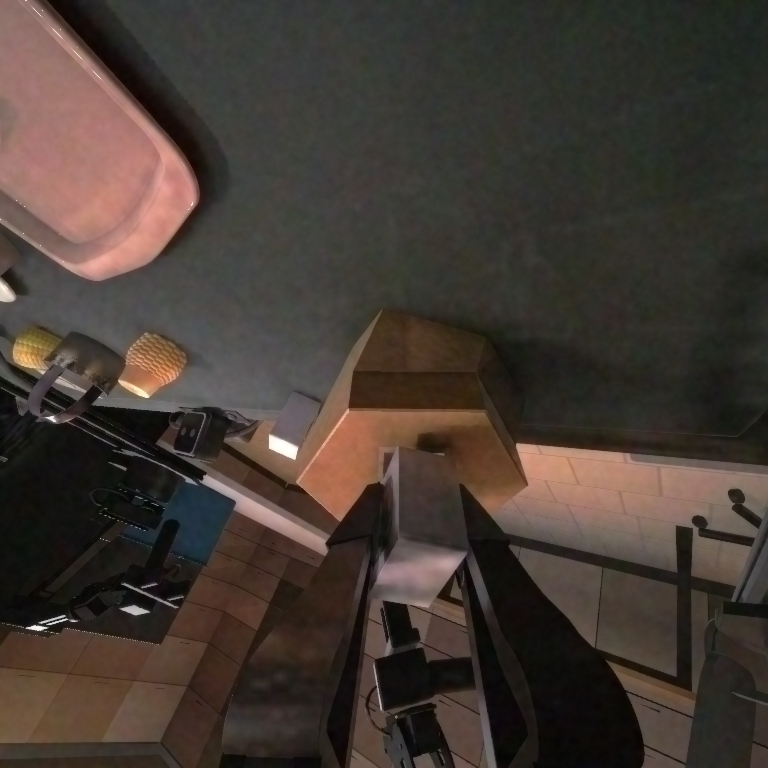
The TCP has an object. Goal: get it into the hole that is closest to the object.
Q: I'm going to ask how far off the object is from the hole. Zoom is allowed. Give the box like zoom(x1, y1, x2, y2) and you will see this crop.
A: zoom(310, 380, 550, 620)
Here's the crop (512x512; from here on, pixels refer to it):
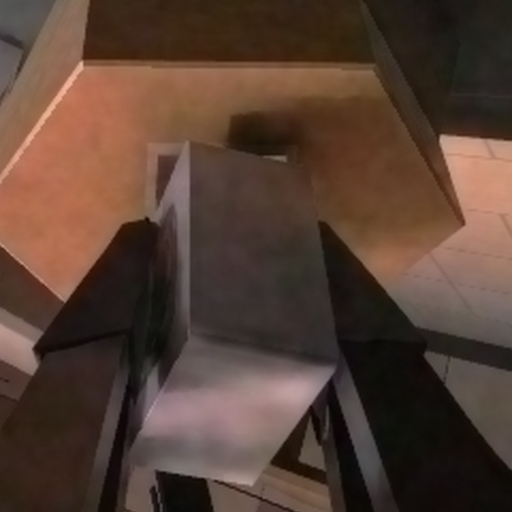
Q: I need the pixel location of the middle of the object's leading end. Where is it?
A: (215, 219)
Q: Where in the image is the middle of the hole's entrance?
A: (217, 223)
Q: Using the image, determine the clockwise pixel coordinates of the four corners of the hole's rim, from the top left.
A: (155, 154), (289, 156), (271, 283), (155, 281)
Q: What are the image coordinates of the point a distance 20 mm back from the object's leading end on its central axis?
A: (218, 317)
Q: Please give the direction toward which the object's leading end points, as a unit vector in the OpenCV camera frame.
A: [0.03, -0.58, 0.81]
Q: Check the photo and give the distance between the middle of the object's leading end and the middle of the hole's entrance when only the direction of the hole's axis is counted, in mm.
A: 5.3
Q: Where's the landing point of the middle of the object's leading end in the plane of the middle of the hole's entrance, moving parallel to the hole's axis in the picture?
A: (214, 195)
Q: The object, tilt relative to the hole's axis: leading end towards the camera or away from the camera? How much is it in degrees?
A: 3° away
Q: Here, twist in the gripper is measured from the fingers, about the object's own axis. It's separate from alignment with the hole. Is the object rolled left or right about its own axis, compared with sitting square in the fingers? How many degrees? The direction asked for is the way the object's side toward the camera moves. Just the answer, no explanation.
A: 17° right
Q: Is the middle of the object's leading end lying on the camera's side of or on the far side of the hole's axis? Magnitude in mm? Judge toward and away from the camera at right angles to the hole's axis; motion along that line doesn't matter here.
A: 8.4 mm to the camera's side
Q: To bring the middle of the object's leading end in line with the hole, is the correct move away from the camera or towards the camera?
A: Away
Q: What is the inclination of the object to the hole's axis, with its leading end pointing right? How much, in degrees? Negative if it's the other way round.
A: 0
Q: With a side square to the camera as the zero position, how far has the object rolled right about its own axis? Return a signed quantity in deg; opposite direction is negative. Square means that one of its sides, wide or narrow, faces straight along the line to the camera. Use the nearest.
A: +19
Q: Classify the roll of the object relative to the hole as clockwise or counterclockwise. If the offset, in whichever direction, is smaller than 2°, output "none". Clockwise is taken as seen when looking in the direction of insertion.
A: Clockwise
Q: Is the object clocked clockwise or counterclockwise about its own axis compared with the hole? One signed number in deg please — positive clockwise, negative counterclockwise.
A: +15
